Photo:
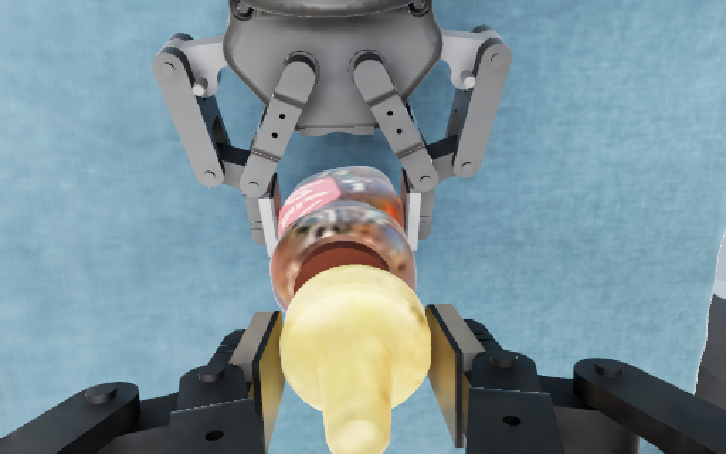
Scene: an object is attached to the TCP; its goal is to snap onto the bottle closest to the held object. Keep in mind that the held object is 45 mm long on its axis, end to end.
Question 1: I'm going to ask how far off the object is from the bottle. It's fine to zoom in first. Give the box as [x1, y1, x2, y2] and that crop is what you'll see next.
[180, 134, 500, 454]
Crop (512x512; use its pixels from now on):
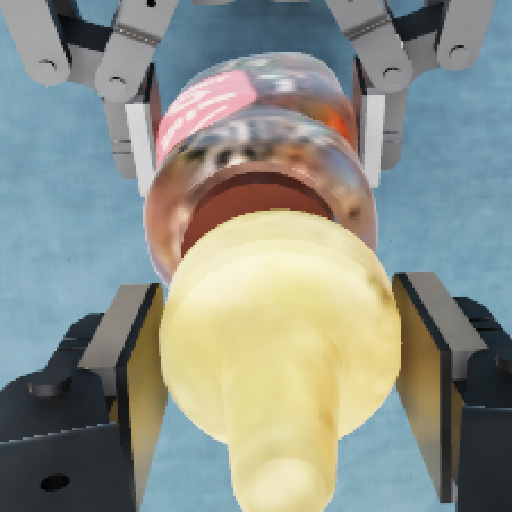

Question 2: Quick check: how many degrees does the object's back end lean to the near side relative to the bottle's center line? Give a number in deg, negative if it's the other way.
-1.3

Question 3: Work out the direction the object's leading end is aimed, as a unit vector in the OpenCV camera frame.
[-0.03, -0.29, 0.96]

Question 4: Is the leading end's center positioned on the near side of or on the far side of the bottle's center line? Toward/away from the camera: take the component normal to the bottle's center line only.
near side

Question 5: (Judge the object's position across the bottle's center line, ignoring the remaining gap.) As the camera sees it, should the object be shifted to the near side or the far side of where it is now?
the far side

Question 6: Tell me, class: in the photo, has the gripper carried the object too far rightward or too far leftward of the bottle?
It has carried it too far rightward.

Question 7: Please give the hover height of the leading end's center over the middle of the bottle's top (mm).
31

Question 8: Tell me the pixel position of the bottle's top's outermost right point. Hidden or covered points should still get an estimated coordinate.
(345, 257)

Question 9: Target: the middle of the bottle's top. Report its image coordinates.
(262, 262)

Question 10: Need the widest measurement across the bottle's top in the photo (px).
165

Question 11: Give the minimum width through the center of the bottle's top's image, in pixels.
150

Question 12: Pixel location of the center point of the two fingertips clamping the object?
(280, 342)

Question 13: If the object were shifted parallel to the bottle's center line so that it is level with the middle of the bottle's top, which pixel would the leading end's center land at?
(275, 248)

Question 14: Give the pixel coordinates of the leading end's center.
(279, 313)

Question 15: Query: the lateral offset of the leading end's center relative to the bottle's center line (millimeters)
4

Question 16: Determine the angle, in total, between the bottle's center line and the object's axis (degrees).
1.6
